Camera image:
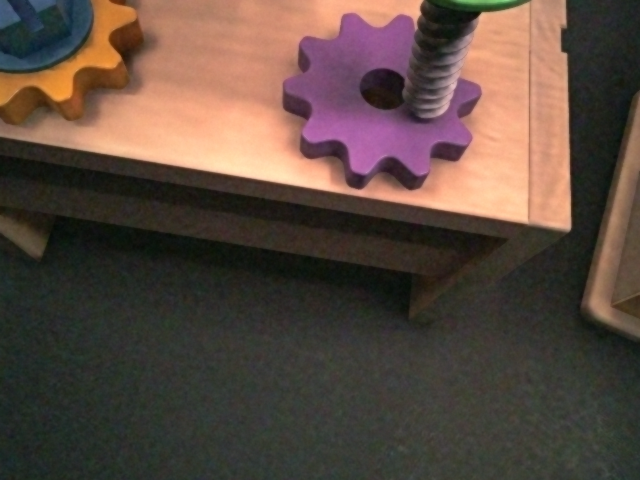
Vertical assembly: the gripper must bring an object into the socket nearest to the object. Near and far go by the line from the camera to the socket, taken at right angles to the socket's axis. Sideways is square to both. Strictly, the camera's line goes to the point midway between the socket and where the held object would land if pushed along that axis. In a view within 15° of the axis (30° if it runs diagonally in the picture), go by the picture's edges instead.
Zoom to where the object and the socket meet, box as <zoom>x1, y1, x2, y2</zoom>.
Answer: <zoom>330, 0, 550, 220</zoom>
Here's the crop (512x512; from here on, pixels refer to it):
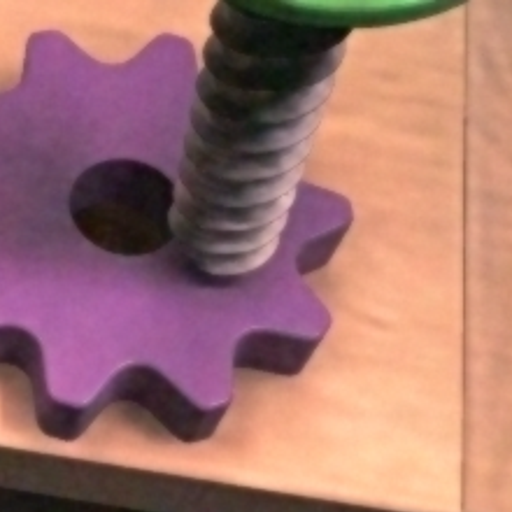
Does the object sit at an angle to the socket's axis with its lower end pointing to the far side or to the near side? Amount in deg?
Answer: 1 degree to the near side
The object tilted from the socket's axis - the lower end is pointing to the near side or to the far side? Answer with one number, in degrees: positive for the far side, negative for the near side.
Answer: -1
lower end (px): [228, 236]
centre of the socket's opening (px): [126, 205]
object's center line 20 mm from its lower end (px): [264, 109]
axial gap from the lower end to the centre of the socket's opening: 2.4 mm
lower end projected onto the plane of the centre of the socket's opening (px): [222, 249]
